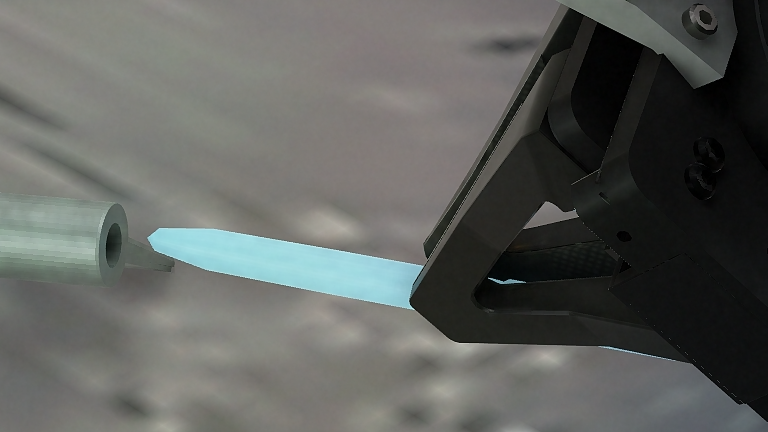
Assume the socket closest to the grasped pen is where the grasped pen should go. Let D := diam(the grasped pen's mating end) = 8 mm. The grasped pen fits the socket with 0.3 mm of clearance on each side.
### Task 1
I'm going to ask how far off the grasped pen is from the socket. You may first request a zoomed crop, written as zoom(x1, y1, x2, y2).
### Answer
zoom(40, 150, 280, 390)
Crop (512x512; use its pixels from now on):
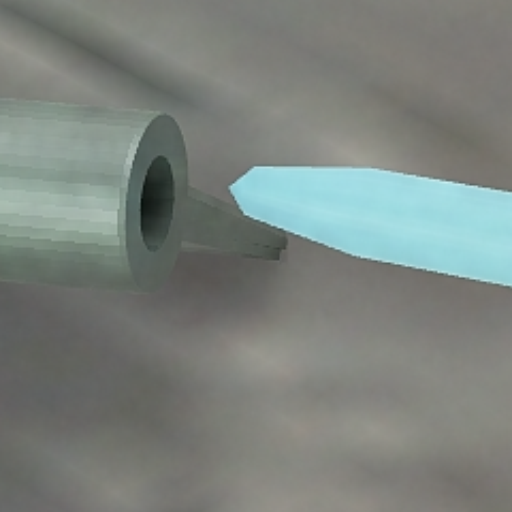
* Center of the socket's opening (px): (157, 203)
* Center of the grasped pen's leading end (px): (228, 187)
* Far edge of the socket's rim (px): (173, 205)
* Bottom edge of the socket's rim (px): (152, 252)
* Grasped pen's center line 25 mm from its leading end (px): (489, 235)
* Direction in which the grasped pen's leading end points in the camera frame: [-0.95, -0.17, 0.24]
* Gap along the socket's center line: 5 mm
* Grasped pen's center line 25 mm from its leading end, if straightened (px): (492, 210)
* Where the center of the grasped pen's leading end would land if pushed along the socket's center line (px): (173, 182)

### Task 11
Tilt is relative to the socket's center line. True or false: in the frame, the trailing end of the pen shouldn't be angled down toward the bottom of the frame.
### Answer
True

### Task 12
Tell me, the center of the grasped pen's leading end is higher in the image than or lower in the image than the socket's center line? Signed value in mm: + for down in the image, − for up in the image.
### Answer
-2

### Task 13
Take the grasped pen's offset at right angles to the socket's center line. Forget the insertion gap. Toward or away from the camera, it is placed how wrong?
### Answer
Too far away from the camera

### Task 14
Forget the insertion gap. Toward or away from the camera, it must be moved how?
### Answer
Toward the camera
